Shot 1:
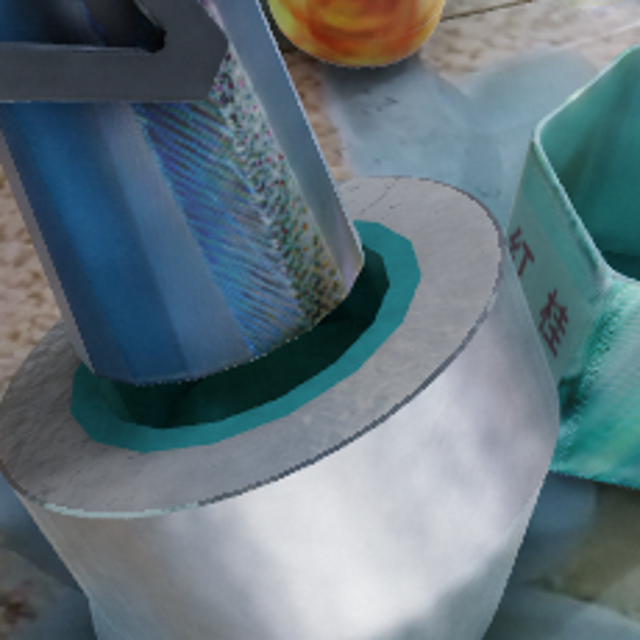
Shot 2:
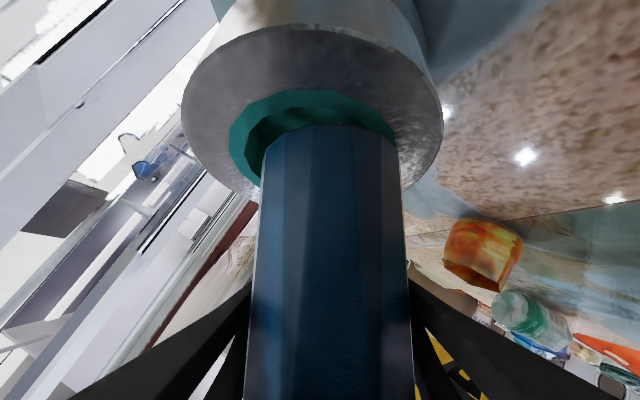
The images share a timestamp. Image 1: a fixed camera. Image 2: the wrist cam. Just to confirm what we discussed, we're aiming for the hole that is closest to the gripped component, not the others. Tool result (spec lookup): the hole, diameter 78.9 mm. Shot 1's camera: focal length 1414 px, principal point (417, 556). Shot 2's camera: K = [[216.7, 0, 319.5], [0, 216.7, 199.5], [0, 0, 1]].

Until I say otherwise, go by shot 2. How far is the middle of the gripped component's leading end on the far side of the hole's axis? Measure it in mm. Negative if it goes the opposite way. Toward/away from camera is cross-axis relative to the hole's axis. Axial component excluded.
0.3
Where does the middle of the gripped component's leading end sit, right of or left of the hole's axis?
right
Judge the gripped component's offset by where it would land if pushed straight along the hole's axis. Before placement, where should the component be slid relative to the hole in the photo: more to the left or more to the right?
It should be slid more to the left.
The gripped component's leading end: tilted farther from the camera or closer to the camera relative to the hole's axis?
closer
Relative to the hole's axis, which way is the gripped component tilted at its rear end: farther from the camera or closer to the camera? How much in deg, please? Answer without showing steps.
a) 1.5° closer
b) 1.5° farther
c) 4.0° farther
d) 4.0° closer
c
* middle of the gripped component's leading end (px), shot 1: (221, 299)
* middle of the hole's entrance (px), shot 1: (241, 326)
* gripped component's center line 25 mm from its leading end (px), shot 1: (184, 212)
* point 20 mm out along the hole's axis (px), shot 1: (208, 260)
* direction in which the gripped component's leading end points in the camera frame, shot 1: [0.27, 0.74, 0.61]
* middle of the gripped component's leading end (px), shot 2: (330, 170)
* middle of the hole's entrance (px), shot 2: (312, 164)
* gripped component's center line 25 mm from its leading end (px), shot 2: (329, 209)
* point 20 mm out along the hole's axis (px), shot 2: (311, 192)
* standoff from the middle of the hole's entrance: 4.2 mm
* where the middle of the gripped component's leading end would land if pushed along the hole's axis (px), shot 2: (330, 165)
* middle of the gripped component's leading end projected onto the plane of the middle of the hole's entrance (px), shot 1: (227, 312)
